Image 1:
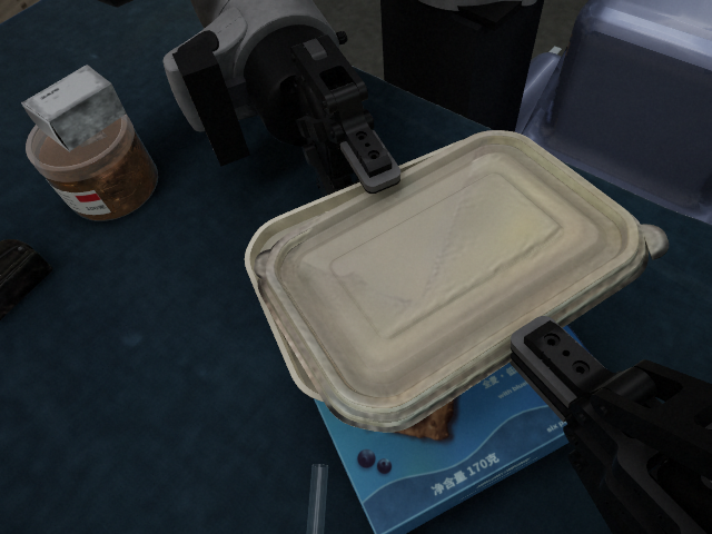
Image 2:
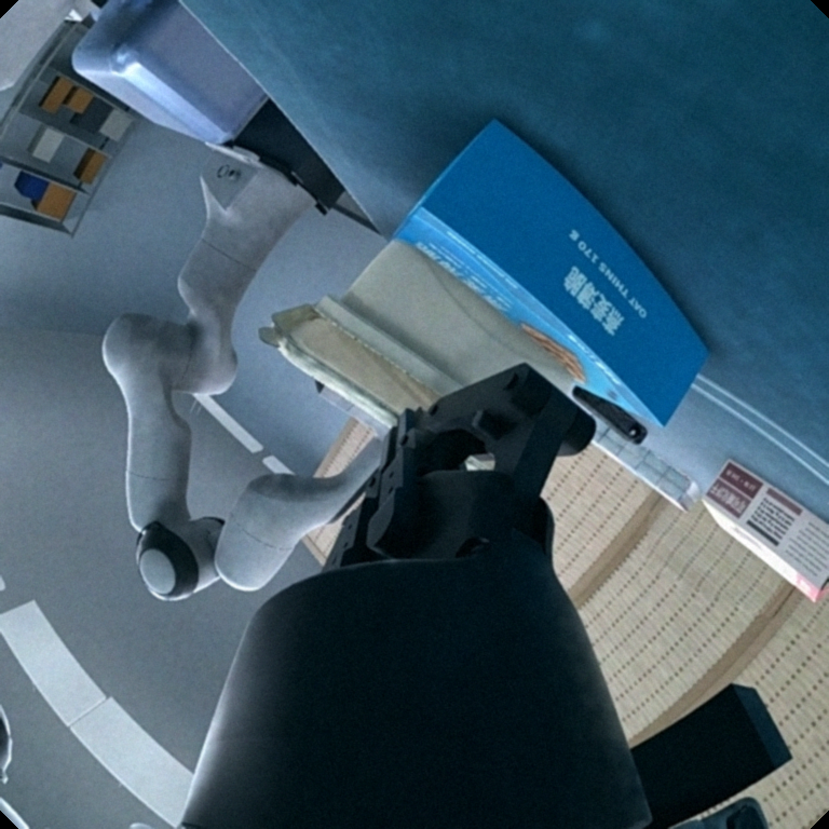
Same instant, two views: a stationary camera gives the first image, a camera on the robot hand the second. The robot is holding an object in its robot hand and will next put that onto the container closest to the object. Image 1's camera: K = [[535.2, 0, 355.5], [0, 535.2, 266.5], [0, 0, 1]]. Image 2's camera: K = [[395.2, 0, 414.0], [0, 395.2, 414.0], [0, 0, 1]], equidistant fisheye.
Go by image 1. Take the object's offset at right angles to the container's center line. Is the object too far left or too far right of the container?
right
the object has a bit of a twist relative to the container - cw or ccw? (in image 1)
ccw
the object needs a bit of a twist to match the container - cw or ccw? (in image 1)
cw
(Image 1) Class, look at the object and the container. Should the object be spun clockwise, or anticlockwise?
clockwise
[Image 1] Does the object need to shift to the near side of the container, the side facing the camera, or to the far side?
far
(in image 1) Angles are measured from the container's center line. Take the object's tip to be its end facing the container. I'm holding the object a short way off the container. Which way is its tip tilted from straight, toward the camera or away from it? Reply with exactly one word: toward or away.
toward
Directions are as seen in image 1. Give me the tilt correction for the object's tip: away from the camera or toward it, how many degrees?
Away from the camera, 4°
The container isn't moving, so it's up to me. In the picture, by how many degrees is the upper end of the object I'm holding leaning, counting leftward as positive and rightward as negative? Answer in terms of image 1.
4°
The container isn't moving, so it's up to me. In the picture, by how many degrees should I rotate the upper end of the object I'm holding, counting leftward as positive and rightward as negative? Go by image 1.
-4°
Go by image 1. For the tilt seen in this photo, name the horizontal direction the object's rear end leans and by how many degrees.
Left, 4°
